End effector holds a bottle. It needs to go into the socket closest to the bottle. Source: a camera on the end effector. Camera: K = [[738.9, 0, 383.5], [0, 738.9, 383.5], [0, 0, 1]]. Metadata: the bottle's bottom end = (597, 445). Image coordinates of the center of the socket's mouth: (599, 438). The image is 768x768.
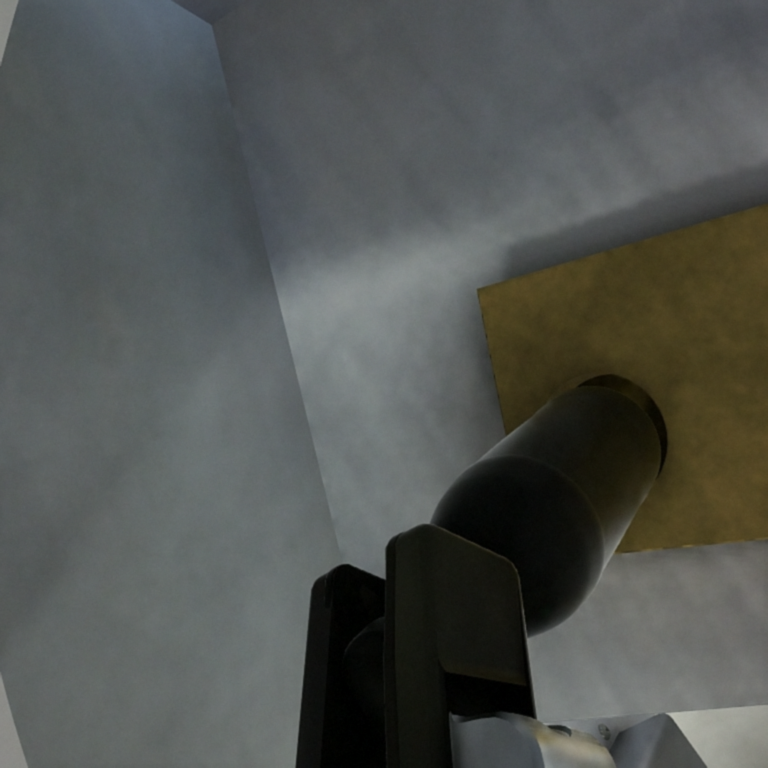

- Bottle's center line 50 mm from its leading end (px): (531, 522)
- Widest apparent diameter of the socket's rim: 135 px
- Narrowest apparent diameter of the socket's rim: 128 px
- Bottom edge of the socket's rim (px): (599, 505)
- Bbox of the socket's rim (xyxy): [536, 373, 667, 504]
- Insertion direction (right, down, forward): [0.49, 0.00, 0.87]
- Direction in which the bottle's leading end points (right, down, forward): [0.50, -0.24, 0.83]
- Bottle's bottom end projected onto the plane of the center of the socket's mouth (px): (604, 443)
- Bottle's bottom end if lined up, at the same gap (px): (591, 440)
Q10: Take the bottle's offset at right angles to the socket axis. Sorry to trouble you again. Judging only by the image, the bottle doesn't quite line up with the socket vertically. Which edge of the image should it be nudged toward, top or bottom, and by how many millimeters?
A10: Top, 1 mm
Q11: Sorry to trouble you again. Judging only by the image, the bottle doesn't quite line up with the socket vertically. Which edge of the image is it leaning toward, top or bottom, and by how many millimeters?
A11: Bottom, 1 mm
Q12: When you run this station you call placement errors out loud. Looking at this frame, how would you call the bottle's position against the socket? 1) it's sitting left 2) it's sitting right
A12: 2
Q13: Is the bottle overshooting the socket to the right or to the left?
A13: right
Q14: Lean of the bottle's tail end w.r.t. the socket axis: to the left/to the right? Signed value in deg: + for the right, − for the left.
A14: -1.7
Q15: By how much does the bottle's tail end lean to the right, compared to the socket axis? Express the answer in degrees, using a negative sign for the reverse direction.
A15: -1.7
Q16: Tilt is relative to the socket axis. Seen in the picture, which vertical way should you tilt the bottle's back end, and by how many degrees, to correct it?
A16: Up, 13.9°
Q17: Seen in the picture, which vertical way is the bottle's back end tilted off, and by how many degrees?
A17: Down, 13.9°
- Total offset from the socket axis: 2 mm
